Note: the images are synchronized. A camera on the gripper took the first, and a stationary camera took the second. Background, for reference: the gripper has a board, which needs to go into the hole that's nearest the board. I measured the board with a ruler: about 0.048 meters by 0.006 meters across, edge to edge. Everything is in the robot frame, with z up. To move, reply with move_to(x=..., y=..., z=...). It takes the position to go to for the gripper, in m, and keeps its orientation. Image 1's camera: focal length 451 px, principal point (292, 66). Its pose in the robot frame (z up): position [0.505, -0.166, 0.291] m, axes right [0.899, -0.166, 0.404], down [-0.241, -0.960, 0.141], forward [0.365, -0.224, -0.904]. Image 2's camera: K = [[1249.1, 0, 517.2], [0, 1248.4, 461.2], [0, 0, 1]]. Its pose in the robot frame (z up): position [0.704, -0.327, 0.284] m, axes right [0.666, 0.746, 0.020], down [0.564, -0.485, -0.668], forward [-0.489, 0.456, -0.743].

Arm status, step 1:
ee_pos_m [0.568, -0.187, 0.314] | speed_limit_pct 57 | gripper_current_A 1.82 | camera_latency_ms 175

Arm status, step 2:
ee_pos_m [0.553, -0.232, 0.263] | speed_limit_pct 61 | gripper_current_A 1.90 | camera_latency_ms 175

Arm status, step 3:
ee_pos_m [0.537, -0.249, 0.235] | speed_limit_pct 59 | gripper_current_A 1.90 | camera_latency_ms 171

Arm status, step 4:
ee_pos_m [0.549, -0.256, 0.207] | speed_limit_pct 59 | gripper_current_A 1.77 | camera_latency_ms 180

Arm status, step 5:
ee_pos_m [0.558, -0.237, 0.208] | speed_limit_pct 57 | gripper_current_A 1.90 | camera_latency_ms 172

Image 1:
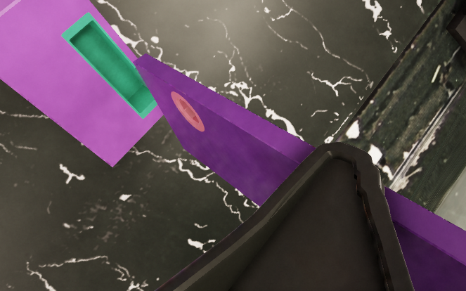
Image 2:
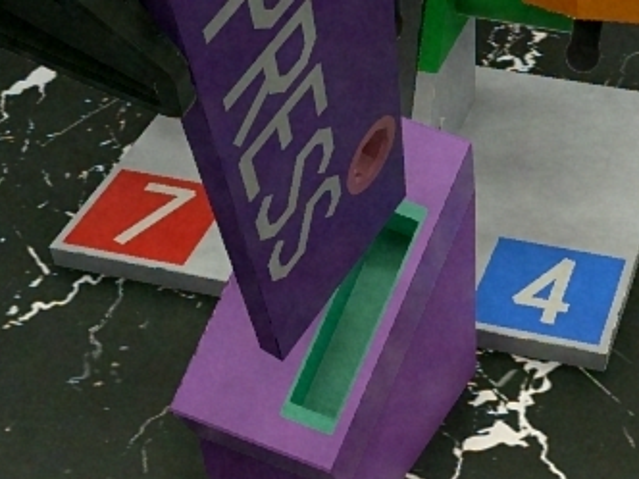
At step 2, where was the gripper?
[0.553, -0.232, 0.263]
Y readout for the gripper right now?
-0.237
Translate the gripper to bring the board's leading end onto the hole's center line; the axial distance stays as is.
move_to(x=0.557, y=-0.236, z=0.209)
